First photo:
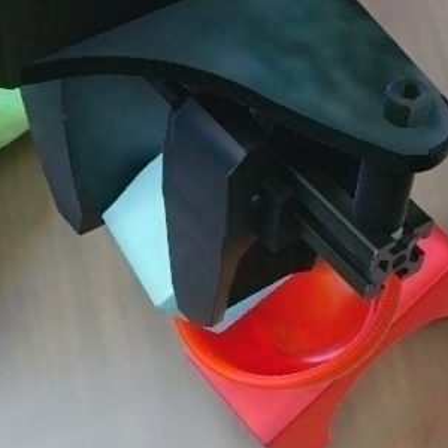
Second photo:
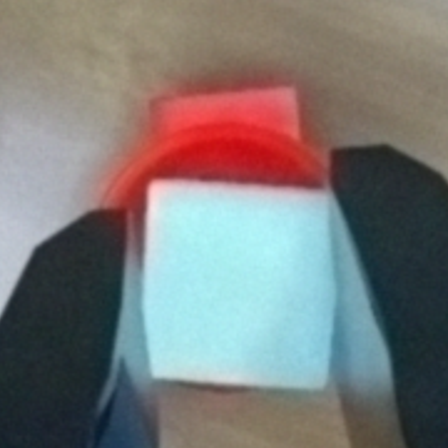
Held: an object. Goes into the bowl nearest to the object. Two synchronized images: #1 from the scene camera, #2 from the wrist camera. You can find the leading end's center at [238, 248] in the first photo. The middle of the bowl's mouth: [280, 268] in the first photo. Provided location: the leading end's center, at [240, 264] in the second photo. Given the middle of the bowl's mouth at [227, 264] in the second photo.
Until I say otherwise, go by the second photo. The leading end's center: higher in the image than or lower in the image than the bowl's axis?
Higher

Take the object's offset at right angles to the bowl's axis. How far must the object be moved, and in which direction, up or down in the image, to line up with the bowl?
3.1 mm down

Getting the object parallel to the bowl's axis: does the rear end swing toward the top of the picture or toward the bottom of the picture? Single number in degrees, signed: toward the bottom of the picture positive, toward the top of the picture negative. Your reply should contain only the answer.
7

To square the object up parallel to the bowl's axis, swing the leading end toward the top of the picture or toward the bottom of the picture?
Up
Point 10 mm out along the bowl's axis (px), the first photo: [262, 251]
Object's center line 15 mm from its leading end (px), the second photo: [240, 279]
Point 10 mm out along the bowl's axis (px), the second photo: [225, 279]
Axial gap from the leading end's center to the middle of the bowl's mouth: 12.7 mm
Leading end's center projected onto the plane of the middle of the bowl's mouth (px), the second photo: [241, 246]
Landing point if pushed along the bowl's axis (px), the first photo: [261, 270]

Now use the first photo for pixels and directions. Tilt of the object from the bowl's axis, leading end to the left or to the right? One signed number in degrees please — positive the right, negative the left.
5
